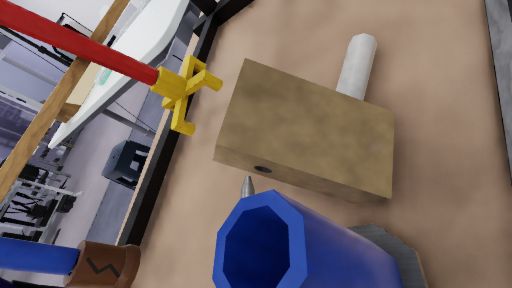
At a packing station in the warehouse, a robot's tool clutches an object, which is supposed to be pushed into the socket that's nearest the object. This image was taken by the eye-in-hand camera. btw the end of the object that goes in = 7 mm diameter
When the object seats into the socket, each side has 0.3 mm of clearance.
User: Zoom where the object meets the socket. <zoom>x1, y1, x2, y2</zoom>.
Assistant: <zoom>210, 130, 310, 230</zoom>
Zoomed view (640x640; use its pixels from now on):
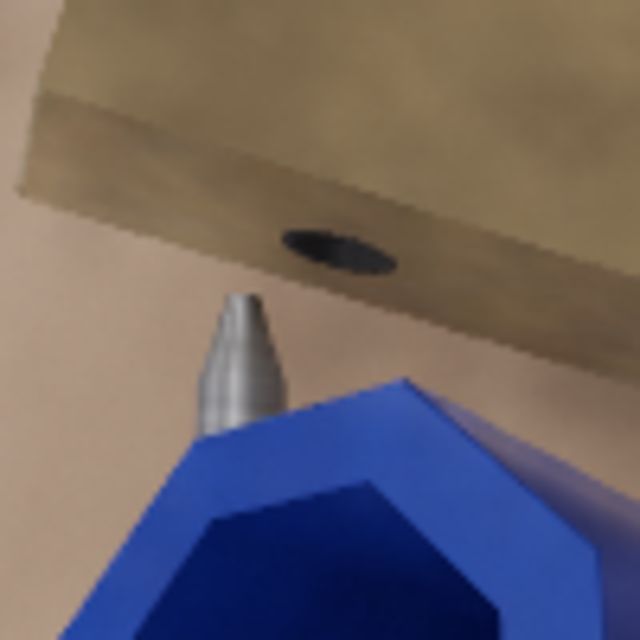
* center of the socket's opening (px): (338,252)
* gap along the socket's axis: 3.1 mm
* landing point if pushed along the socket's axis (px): (253,260)

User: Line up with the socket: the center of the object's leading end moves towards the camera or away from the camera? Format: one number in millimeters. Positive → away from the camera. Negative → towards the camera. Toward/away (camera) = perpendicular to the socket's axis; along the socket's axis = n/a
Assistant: -8.1
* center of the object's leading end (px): (243,296)
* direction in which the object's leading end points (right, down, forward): [0.01, -0.95, 0.32]

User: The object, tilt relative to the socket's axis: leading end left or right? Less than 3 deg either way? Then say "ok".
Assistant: left

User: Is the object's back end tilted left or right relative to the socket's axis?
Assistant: right
